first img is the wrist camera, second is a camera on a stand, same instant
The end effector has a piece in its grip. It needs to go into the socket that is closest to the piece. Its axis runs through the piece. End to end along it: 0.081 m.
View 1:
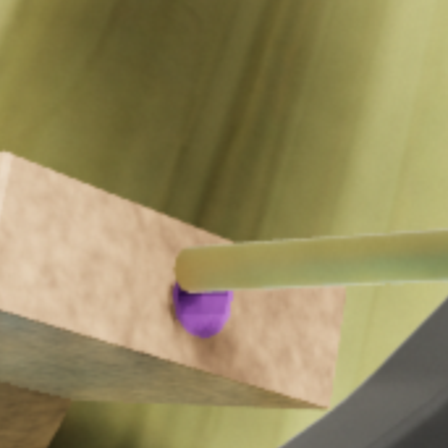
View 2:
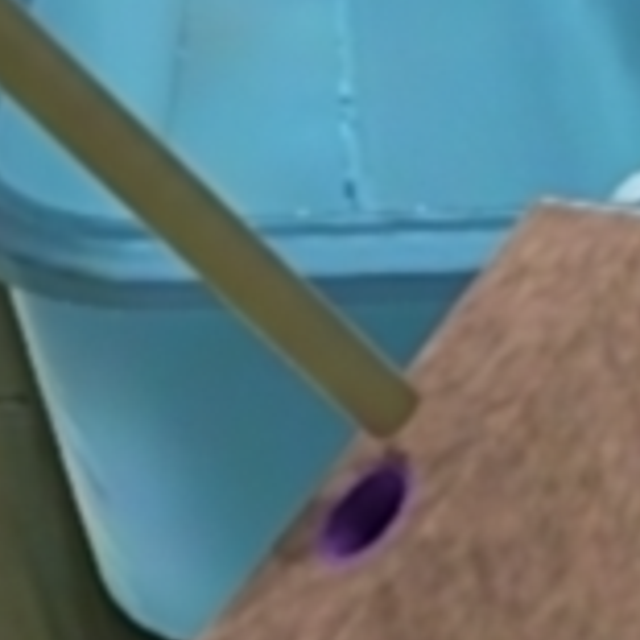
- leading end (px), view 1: [190, 269]
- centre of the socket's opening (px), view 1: [203, 296]
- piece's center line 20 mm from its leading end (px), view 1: [351, 261]
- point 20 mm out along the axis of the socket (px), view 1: [359, 293]
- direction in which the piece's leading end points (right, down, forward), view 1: [-0.80, 0.07, 0.59]
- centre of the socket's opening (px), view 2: [365, 512]
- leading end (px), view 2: [393, 413]
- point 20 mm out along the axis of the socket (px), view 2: [157, 333]
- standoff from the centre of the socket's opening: 3.6 mm
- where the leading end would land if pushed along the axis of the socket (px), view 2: [428, 444]
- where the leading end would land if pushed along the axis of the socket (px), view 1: [163, 270]

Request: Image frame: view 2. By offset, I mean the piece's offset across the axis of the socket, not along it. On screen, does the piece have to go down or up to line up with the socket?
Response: Down

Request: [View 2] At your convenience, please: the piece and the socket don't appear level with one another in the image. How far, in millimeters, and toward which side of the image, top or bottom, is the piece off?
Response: Toward the top, 6.3 mm

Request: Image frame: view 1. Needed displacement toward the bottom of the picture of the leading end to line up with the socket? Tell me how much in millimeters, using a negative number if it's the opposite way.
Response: 2.7

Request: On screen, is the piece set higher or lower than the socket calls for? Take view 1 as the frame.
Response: higher
